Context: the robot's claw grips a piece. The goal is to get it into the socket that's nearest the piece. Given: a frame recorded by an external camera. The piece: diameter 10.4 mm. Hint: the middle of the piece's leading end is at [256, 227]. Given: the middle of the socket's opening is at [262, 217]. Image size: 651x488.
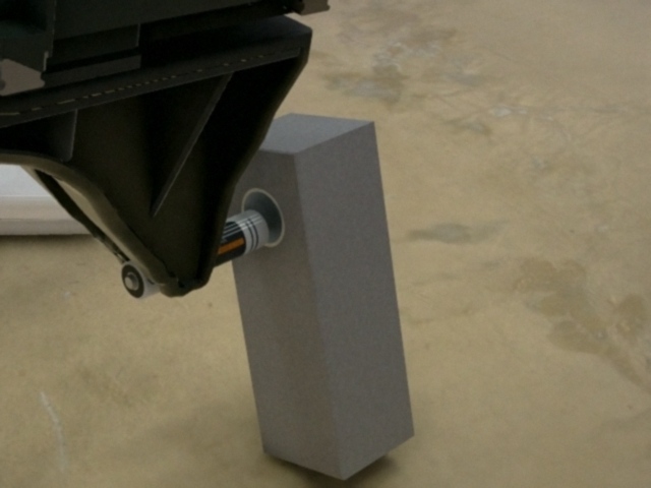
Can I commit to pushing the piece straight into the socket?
Not yet. Shift the piece 1.8 mm up in the image and 2.3 mm towards the camera. Then slide it straight in.

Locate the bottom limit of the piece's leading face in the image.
[264, 245]

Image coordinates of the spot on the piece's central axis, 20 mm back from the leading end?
[200, 251]

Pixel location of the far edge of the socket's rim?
[247, 224]

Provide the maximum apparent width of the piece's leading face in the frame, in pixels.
39

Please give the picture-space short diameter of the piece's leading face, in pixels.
24

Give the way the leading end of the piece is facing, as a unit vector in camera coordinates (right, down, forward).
[0.69, -0.32, 0.64]

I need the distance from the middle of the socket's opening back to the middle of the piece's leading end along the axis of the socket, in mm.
1.4

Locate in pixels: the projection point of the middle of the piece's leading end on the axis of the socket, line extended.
[258, 219]

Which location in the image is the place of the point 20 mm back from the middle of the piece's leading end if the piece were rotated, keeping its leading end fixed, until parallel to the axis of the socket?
[200, 252]

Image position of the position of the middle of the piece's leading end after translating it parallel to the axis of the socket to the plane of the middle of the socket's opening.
[260, 225]
